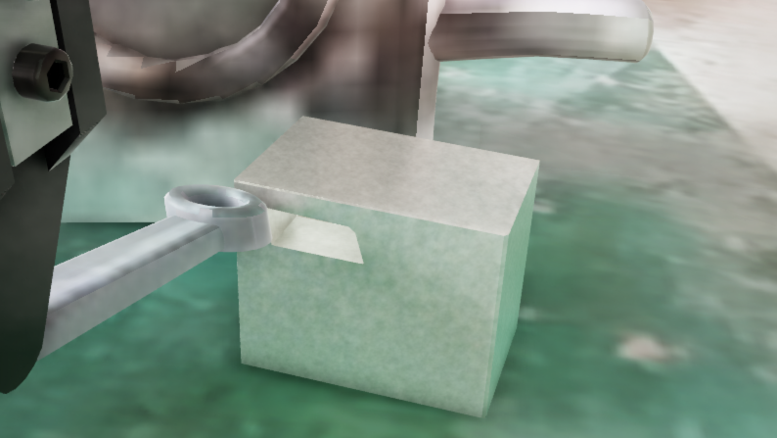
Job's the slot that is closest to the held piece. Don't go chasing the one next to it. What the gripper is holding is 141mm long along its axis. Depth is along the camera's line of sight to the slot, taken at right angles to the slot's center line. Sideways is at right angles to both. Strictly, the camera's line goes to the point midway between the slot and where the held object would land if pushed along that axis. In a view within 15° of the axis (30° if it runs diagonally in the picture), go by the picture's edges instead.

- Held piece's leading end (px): (239, 204)
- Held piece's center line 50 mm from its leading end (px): (83, 280)
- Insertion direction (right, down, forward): [0.21, -0.46, 0.87]
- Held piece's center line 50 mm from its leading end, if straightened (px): (88, 354)
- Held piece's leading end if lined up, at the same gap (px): (308, 240)
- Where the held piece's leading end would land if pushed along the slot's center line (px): (244, 199)

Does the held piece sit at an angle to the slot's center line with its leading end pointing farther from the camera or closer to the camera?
Farther

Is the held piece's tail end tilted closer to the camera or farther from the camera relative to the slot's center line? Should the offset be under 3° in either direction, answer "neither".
Closer

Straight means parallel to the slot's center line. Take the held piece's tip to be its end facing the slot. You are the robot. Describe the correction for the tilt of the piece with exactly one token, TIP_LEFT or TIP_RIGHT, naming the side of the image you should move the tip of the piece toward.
TIP_LEFT

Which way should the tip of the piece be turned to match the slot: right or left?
Left
